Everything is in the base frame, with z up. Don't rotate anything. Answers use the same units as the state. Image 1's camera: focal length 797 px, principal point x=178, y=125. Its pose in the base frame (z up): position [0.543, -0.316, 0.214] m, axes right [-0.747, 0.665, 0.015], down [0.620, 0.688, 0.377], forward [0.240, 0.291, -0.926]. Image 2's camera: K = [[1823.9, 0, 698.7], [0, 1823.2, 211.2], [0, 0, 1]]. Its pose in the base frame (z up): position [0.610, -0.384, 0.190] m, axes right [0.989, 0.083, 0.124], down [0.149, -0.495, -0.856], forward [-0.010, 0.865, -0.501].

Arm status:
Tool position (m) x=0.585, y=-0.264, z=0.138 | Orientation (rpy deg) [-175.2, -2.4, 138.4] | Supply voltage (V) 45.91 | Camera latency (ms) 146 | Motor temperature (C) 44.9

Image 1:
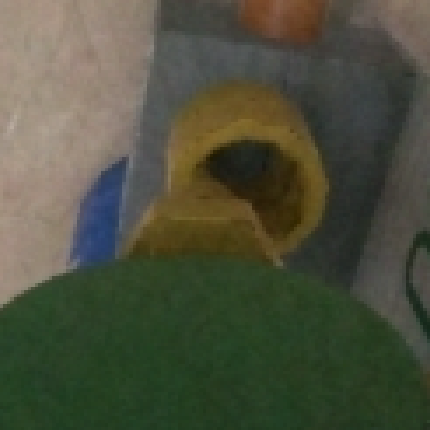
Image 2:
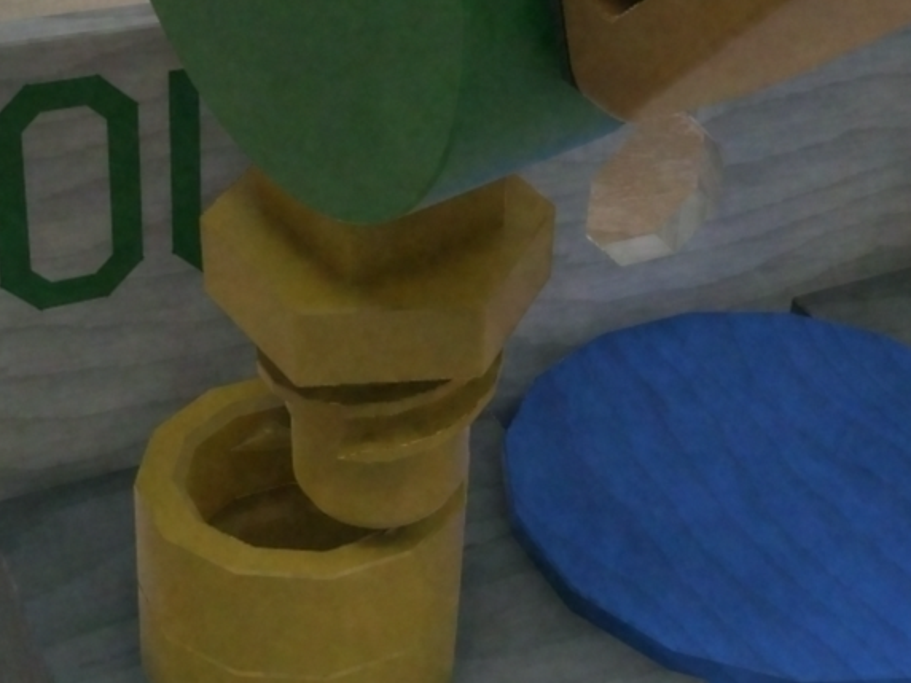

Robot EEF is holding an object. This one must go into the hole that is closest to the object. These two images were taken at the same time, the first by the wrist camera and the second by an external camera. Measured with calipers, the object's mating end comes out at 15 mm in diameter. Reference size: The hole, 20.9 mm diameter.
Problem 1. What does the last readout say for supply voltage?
45.91 V

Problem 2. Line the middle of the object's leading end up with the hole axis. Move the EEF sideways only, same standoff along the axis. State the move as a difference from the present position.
x=-0.008, y=0.004, z=0.000

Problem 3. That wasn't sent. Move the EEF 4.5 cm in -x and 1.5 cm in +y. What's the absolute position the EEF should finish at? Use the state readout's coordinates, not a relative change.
x=0.540, y=-0.249, z=0.138
